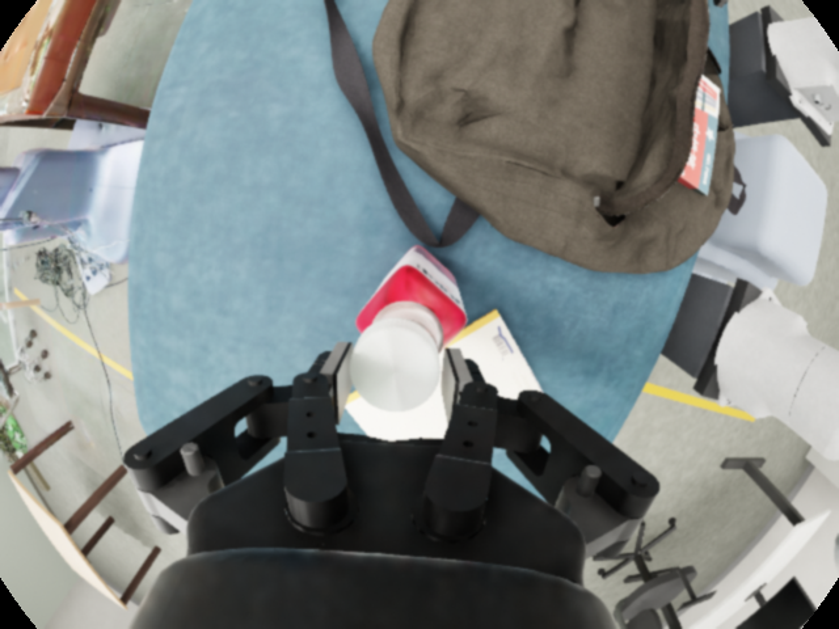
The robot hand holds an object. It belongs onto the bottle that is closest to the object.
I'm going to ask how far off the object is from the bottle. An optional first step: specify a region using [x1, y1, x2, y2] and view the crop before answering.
[300, 240, 460, 400]
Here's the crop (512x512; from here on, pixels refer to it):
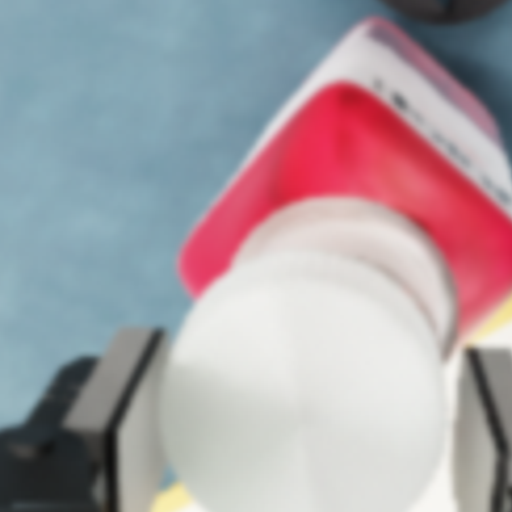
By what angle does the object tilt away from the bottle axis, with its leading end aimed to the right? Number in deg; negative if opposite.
-2.4
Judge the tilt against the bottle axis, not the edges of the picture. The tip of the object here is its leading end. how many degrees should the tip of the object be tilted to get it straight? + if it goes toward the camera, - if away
+5.8°
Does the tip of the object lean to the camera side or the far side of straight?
It leans to the far side, by 5.8°.
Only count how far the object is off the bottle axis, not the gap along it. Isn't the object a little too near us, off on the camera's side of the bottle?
No
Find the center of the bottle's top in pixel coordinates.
(331, 357)
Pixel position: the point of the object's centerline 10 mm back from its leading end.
(305, 403)
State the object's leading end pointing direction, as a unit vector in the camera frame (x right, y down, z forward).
[-0.03, -0.20, 0.98]
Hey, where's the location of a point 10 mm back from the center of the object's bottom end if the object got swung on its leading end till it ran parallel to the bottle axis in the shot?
(301, 409)
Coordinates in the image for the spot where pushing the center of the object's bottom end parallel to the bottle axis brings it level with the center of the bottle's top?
(311, 367)
